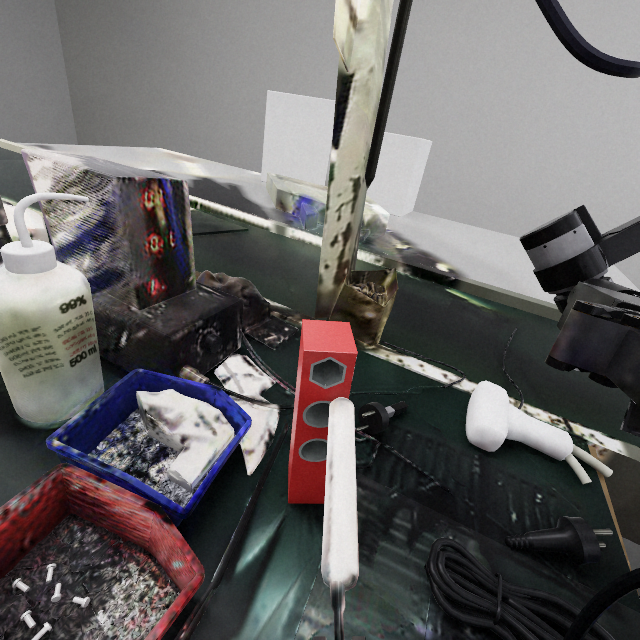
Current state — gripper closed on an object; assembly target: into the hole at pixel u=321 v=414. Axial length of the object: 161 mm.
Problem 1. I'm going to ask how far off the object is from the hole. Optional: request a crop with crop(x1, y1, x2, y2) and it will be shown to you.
crop(250, 360, 390, 500)
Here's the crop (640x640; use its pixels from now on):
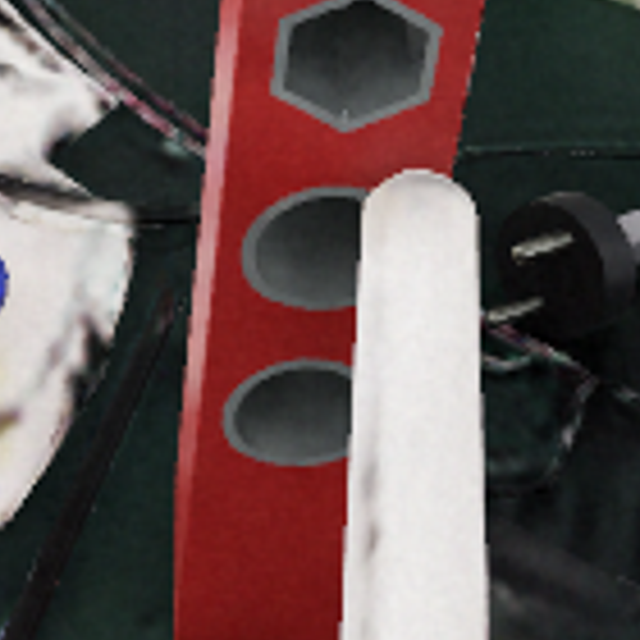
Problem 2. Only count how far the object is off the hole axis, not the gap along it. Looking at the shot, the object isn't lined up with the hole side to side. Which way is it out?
Right
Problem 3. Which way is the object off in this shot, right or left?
It's off to the right.
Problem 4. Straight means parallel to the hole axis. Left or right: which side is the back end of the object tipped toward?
Left
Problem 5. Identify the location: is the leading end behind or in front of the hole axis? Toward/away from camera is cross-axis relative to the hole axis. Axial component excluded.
In front
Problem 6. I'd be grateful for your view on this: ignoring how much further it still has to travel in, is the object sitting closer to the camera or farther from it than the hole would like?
closer
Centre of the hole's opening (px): (326, 251)
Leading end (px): (418, 201)
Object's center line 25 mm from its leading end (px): (418, 333)
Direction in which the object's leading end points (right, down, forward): [0.05, -0.52, 0.85]
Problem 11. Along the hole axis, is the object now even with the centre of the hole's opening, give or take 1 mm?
Yes
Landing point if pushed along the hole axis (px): (418, 198)
